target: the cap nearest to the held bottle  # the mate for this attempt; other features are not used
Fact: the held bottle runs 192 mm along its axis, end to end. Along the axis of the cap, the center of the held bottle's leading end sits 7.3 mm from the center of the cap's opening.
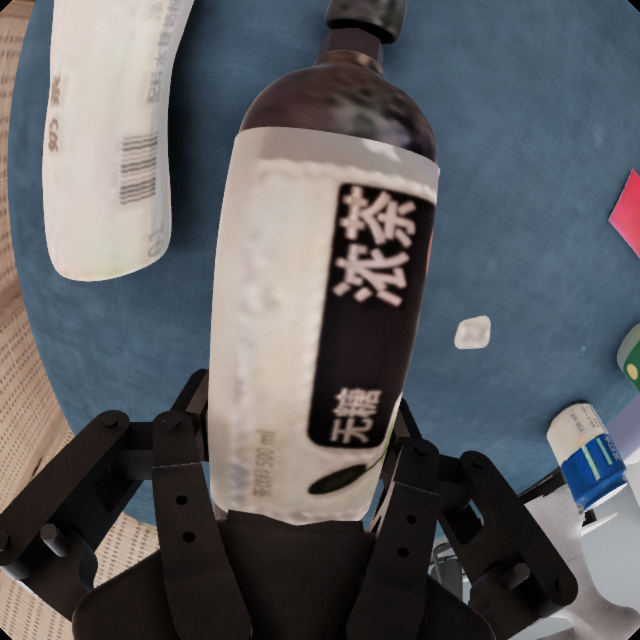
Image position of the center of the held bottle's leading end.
[352, 46]

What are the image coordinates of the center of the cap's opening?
[361, 31]

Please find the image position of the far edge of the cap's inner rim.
[358, 40]

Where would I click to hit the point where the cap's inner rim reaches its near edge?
[364, 21]

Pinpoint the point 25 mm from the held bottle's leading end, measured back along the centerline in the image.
[344, 97]

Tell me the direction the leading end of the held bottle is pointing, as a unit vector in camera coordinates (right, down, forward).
[0.14, -0.97, -0.20]

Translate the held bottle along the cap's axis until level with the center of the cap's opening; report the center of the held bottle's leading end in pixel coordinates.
[357, 30]

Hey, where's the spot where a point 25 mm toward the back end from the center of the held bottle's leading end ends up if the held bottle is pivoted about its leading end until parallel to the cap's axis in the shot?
[336, 104]

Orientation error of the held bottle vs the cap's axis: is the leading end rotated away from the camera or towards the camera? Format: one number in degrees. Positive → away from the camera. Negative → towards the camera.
24

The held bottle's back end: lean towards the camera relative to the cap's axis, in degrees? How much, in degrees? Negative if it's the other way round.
24

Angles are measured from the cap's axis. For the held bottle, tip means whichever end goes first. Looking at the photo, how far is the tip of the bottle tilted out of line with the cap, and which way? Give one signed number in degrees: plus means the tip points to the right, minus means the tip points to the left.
-5°

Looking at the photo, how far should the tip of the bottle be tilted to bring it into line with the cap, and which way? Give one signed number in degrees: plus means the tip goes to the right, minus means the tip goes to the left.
5°

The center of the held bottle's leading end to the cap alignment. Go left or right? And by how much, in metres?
0.0015 m right

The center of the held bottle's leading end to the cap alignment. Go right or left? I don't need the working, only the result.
Right

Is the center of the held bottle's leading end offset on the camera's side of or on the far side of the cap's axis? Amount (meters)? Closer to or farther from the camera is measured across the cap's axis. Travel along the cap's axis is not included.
0.0001 m to the far side
